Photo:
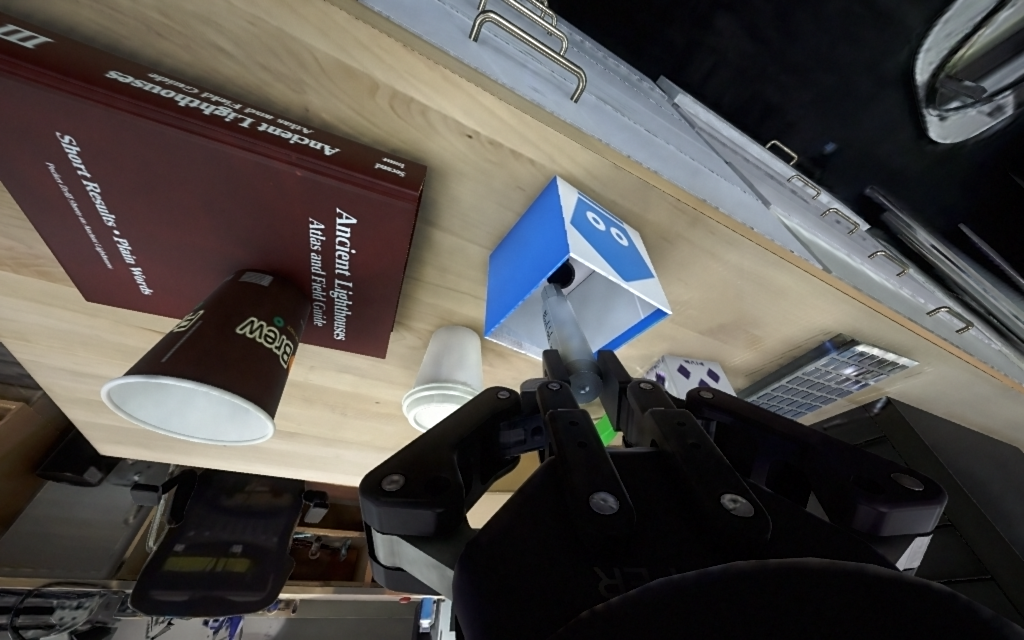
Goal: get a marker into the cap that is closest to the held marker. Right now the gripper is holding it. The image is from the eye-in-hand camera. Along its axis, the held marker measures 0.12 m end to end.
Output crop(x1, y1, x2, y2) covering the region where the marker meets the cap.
crop(500, 250, 600, 350)
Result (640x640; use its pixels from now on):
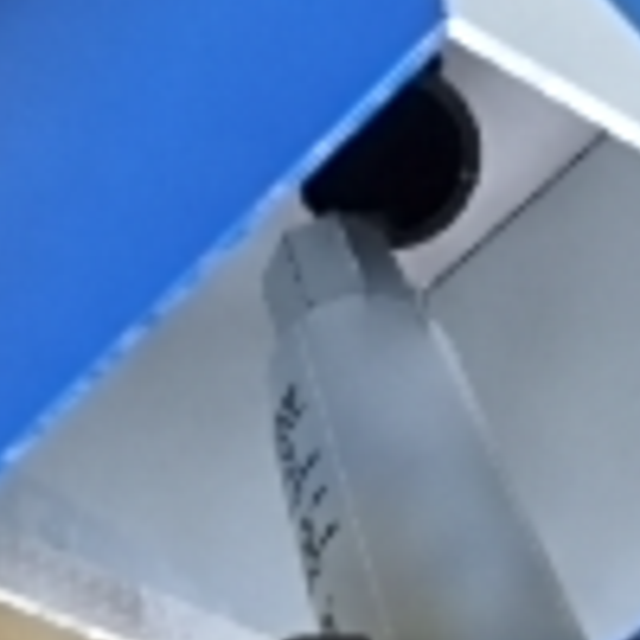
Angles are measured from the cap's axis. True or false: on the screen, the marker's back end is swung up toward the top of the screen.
False
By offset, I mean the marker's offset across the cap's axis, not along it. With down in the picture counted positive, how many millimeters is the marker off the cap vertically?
14.0 mm
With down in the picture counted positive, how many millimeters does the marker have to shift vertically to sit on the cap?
-14.0 mm
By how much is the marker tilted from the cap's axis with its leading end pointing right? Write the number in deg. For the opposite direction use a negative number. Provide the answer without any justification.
-2.3
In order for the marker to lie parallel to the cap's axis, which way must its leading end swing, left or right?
right
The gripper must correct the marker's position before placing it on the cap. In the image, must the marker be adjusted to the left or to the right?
To the right
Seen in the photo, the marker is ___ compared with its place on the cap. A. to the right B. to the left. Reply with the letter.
B
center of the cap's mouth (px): (388, 156)
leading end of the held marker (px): (330, 279)
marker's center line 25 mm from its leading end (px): (358, 358)
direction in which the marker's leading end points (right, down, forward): [-0.02, -0.40, 0.91]
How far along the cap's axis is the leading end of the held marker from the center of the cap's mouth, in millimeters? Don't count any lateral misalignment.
Unclear from nearly end-on: roughly 0 to 27 mm. A look from the side would help.
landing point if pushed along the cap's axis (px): (326, 275)
